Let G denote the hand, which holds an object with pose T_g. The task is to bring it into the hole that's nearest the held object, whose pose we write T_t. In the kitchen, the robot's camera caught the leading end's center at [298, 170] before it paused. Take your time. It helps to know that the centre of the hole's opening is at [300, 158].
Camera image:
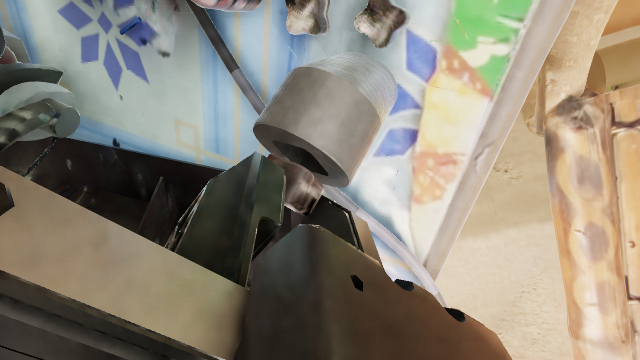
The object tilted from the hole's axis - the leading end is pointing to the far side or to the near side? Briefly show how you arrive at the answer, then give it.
If it were straight, the object would be seen about 76° from end-on
It's seen about 80° from end-on
Its rear end leans 80 - 76 = 4° to the far side, so its leading end points to the near side
Final answer: near side

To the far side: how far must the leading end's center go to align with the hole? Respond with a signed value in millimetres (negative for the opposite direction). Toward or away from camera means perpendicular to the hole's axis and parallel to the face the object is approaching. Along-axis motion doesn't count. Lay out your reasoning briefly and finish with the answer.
Leading end at [298, 170], hole at [300, 158]
Gap along the axis ≈ 4.7 mm
Pushed straight in, it lands at [305, 159]
Its miss has a component of 1.9 px to the near side
Scale that way ≈ 0.78 px/mm
Offset = 1.9 / 0.78 = 2.4 mm
Final answer: 2.4

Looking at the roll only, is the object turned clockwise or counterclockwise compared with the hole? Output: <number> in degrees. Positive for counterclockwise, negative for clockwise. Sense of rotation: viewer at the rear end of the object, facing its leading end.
-6

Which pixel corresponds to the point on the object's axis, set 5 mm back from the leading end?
[290, 182]

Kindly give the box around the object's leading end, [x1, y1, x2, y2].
[266, 149, 328, 190]
